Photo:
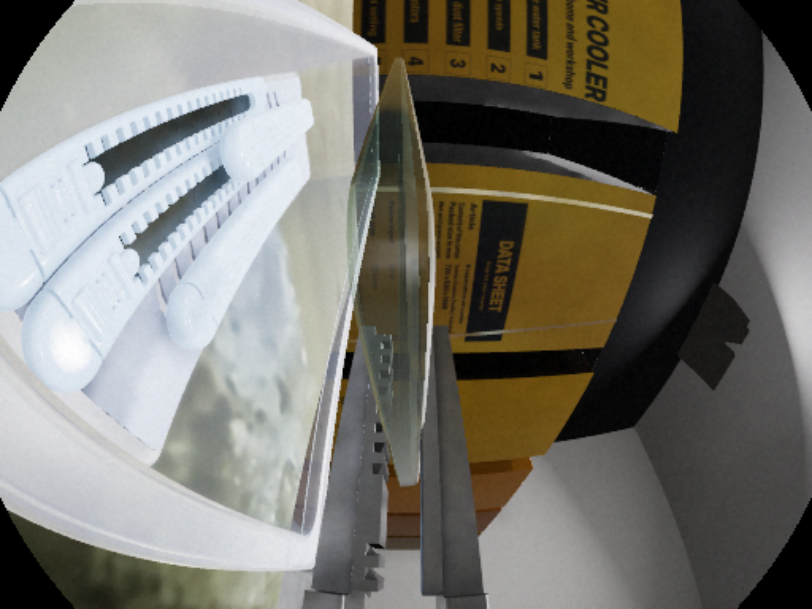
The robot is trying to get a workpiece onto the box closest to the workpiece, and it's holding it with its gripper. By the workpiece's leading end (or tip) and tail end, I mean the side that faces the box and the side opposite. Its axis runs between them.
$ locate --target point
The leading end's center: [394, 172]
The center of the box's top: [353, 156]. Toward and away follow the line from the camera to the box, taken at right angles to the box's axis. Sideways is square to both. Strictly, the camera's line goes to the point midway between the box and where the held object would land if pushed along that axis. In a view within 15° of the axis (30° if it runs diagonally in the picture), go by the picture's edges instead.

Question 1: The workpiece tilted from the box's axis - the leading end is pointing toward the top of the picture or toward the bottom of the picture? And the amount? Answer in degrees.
2° down

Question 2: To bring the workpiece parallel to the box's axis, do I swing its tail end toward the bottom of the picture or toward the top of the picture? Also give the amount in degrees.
2° down

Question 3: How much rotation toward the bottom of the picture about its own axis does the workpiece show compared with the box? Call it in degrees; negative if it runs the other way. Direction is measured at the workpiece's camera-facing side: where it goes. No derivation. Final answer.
4

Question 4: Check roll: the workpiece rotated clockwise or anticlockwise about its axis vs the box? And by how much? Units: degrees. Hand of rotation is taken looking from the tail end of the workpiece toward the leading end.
4° anticlockwise

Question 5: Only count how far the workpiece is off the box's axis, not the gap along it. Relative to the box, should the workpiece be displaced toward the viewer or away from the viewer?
Toward the viewer

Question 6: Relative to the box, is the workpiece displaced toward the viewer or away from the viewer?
Away from the viewer

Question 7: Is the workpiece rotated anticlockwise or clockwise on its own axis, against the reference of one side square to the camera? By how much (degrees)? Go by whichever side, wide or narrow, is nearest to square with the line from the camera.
23° anticlockwise

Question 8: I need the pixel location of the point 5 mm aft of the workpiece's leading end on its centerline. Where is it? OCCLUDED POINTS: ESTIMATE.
[403, 172]

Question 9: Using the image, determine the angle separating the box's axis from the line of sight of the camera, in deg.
81

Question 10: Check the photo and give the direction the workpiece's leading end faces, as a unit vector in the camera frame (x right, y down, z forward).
[-1.00, 0.03, 0.00]

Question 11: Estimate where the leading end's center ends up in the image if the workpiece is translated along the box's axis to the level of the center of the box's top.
[362, 173]
